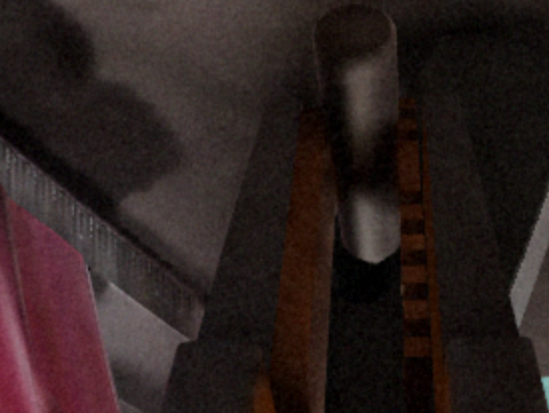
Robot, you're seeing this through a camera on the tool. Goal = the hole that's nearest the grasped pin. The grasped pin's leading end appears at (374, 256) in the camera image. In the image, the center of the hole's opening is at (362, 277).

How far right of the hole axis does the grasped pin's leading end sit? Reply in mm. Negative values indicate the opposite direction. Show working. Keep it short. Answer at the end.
Leading end at (374, 256), hole at (362, 277)
Gap along the axis ≈ 4.8 mm
Pushed straight in, it lands at (375, 276)
Its miss has a component of 13.0 px right
Scale that way ≈ 6.83 px/mm
Offset = 13.0 / 6.83 = 1.9 mm
So: 1.9

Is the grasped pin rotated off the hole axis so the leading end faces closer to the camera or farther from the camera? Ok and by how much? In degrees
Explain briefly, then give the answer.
Leading end at (374, 256)
30 mm back along its center line: (361, 118)
If it were straight, that would be at (362, 94)
The difference has a component of 22.2 px closer to the camera
At about 5.8 px/mm, that's 22.2 / 5.8 = 3.8 mm
Its rear end leans asin(3.8 / 30) = 7° that way, so its leading end points farther from the camera
So: farther, 7 degrees

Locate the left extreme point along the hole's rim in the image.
(330, 279)

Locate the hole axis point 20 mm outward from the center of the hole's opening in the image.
(354, 183)

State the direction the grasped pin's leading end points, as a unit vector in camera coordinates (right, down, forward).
[0.07, 0.57, 0.82]

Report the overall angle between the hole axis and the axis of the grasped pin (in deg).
7 degrees
